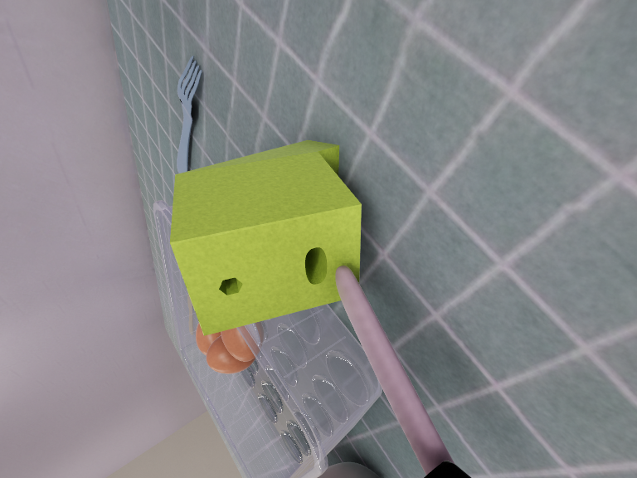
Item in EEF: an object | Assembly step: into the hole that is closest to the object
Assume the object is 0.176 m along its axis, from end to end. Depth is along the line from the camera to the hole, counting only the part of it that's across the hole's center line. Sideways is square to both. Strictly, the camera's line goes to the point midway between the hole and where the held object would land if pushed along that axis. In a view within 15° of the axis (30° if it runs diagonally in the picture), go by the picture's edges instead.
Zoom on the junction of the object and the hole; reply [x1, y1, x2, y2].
[260, 230, 460, 430]
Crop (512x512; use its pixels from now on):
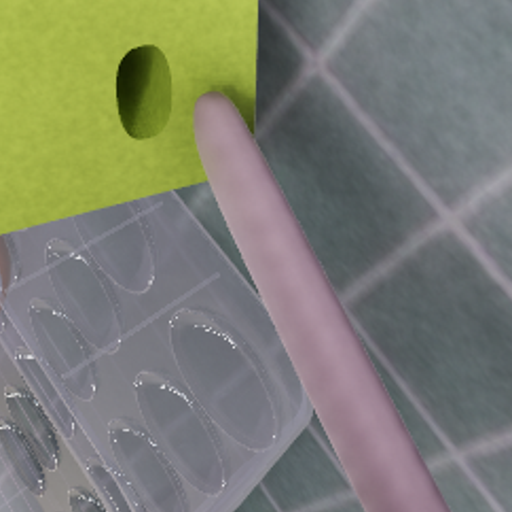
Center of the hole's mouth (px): (144, 94)
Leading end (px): (204, 105)
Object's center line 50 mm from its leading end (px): (351, 397)
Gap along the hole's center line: 2.0 mm

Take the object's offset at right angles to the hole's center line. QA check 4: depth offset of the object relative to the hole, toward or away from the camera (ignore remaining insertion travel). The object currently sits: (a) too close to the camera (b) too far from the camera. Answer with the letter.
b

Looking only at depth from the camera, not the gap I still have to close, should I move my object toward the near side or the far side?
Toward the near side.

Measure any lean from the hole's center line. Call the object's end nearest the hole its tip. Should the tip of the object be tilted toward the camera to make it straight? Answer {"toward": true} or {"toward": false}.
{"toward": false}

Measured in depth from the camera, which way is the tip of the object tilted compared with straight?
Toward the camera
